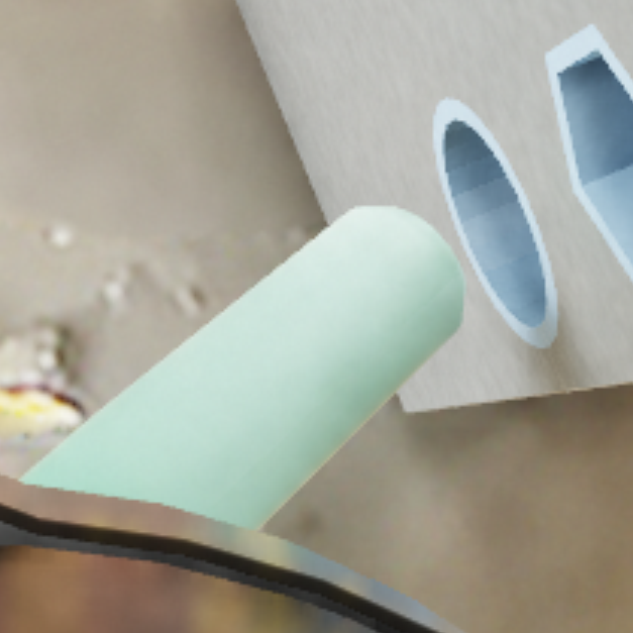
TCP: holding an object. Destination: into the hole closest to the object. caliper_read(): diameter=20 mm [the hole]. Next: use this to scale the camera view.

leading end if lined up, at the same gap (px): [413, 257]
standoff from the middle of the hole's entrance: 8 mm
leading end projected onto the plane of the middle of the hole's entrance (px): [510, 215]
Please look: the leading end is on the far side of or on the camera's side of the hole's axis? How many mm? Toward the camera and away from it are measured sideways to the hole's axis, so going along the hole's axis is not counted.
6 mm to the camera's side
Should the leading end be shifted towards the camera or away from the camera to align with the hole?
away
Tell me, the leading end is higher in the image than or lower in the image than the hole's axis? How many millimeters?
0 mm
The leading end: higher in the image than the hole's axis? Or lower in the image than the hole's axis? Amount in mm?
0 mm
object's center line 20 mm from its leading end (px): [268, 389]
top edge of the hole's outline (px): [450, 120]
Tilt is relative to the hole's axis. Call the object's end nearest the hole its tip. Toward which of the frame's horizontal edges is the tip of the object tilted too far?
Toward the top edge
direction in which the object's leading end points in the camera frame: [0.70, -0.59, 0.40]
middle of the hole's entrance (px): [493, 224]
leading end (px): [427, 249]
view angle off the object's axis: 62°
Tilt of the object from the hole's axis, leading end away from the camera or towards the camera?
away
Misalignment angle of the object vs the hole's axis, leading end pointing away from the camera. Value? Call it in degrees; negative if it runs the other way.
15
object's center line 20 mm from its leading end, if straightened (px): [217, 335]
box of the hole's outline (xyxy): [443, 119, 547, 328]
